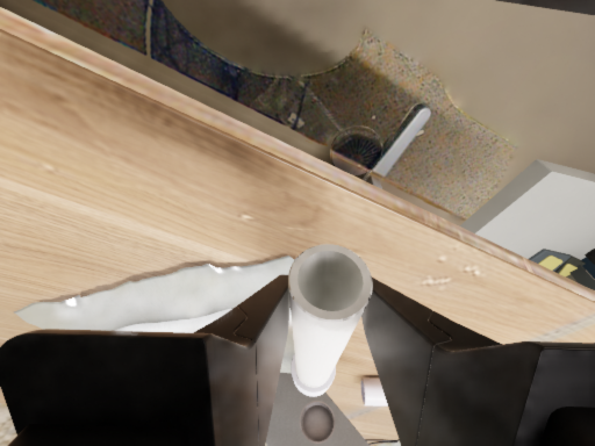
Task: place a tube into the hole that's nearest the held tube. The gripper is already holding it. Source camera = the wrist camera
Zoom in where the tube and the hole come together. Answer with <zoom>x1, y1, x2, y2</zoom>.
<zoom>180, 206, 420, 446</zoom>
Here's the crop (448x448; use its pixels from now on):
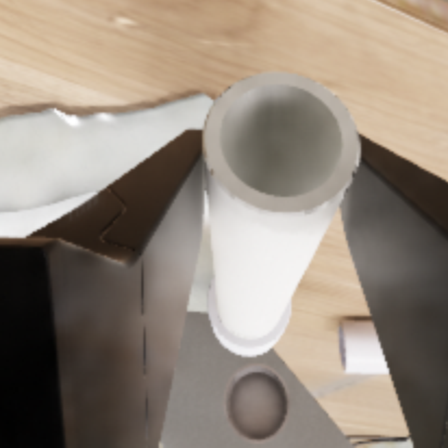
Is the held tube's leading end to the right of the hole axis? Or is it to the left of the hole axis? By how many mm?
2.2 mm right
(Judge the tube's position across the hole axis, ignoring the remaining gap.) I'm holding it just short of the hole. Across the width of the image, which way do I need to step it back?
To the left.
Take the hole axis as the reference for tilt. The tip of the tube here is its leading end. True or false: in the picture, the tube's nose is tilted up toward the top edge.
True
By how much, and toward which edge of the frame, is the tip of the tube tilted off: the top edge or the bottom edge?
11° toward the top edge
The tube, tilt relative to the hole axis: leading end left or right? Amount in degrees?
5 degrees left
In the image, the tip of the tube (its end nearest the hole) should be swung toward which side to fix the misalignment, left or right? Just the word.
right
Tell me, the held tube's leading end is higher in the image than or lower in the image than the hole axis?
higher
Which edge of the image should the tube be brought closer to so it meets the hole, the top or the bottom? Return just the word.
bottom
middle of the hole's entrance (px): [256, 401]
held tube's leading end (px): [247, 312]
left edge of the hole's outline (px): [225, 402]
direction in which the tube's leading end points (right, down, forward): [0.02, 0.60, 0.80]
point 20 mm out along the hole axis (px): [254, 391]
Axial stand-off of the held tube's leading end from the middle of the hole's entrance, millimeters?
Can't tell exactly when looking along the axis: probably 87 to 124 mm. A side view would help.
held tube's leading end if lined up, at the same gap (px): [243, 342]
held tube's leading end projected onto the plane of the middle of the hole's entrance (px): [259, 375]
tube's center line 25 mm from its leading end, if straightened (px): [243, 289]
